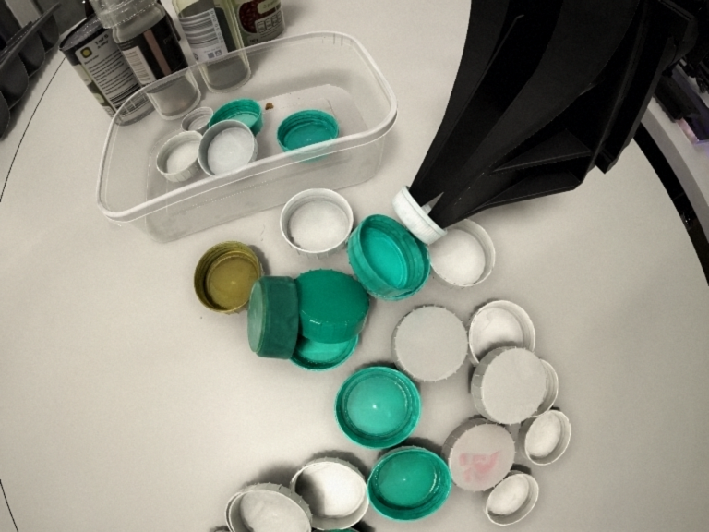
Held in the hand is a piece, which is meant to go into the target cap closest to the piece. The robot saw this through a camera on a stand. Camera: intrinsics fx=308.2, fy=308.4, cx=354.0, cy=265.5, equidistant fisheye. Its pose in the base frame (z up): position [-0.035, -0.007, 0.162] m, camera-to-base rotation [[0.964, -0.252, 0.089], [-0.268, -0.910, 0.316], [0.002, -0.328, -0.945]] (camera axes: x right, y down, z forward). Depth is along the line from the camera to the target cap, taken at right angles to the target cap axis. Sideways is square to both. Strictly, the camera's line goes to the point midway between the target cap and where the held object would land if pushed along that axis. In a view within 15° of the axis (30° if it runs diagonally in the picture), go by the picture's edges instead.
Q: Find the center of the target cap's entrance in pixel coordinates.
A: (393, 250)
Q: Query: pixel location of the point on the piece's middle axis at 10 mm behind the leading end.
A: (426, 208)
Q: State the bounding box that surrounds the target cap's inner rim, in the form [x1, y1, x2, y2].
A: [360, 215, 422, 288]
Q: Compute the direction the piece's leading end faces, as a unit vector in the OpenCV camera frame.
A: [-0.68, 0.61, 0.41]
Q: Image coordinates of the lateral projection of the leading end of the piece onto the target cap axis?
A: (417, 234)
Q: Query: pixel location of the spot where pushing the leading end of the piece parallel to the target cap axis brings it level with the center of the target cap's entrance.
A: (386, 239)
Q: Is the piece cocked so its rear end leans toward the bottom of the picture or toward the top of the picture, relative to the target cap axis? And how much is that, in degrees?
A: 6 degrees up
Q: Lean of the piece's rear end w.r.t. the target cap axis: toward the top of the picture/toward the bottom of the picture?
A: up
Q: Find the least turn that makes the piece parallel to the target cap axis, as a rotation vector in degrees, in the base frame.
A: [11, -16, -8]
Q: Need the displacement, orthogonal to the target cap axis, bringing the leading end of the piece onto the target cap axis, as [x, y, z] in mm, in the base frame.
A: [1.9, -5.7, -1.4]
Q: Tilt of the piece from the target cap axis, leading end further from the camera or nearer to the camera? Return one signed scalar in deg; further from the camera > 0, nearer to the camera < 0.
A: -20
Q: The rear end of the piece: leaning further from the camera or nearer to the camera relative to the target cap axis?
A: further
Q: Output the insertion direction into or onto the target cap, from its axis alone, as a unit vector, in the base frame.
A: [-0.60, 0.00, -0.80]
